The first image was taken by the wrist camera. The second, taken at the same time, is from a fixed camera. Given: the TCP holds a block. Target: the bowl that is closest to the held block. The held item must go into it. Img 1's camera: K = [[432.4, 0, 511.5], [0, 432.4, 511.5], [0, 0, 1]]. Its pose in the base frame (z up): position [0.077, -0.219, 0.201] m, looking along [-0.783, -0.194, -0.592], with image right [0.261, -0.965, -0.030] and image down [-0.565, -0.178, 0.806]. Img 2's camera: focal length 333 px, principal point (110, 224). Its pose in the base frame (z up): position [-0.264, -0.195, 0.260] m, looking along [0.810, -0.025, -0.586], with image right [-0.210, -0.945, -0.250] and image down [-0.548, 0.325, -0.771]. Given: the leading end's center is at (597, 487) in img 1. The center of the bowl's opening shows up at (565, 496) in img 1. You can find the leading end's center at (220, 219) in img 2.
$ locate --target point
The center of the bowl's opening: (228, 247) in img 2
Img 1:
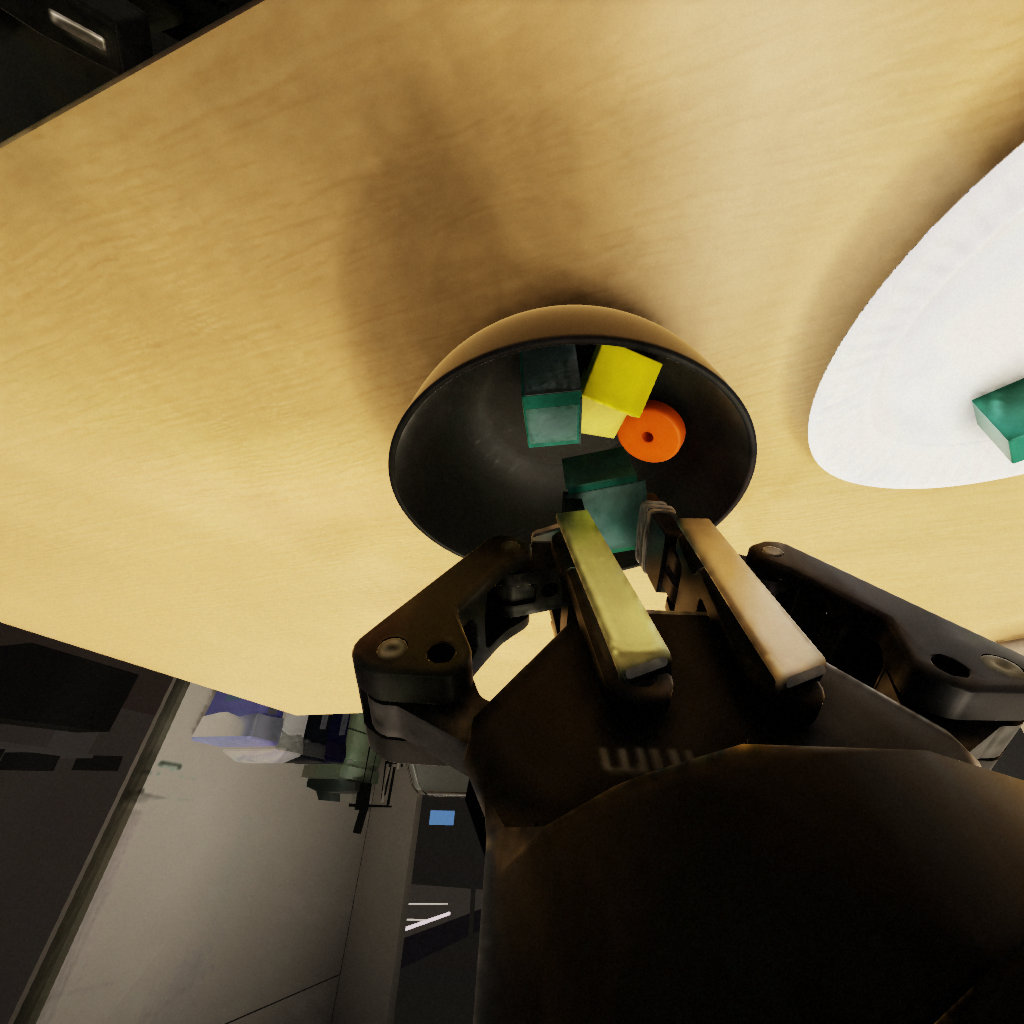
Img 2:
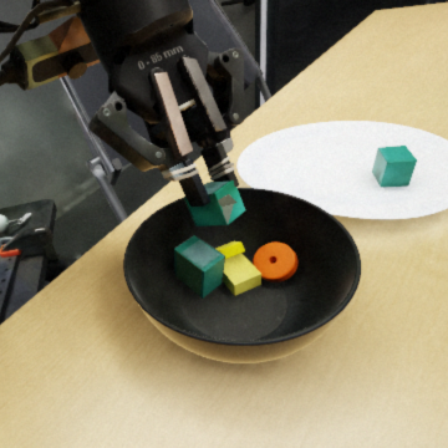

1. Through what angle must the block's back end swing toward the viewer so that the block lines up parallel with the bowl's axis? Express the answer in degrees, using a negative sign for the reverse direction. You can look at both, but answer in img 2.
18

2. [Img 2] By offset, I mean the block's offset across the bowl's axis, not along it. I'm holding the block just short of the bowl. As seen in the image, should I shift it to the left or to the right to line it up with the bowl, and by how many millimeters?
To the right, 4.2 mm

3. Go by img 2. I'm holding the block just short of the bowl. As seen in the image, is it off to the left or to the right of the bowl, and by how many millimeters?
To the left, 4.2 mm

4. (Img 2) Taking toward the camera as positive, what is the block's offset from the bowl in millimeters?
-23.3 mm

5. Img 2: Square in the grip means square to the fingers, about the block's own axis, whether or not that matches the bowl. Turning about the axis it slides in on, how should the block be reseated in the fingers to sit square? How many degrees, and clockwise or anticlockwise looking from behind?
14 degrees clockwise

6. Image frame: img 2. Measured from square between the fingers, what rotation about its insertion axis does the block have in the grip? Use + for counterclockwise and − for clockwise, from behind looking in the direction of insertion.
14°

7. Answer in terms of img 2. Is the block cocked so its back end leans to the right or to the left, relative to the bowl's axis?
Left

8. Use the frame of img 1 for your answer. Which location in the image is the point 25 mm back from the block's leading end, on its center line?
(605, 515)

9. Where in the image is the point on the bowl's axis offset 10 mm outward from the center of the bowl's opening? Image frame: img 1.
(566, 512)

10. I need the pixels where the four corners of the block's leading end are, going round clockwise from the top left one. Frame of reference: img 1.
(561, 457), (623, 445), (631, 515), (574, 525)

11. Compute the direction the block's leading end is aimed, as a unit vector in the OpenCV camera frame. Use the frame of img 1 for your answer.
[0.05, -0.49, 0.87]

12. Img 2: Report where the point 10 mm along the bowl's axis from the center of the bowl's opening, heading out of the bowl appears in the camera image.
(227, 238)

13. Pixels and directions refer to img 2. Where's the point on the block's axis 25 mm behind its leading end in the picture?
(210, 192)

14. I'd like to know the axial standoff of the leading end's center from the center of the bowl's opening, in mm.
11.0 mm

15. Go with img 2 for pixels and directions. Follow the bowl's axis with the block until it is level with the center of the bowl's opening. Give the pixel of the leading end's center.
(221, 229)

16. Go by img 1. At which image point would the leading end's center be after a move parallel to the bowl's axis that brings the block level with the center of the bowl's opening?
(595, 468)

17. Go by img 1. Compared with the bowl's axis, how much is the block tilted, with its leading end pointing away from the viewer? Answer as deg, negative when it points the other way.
24

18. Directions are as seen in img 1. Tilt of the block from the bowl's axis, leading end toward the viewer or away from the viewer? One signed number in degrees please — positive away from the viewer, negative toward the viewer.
24
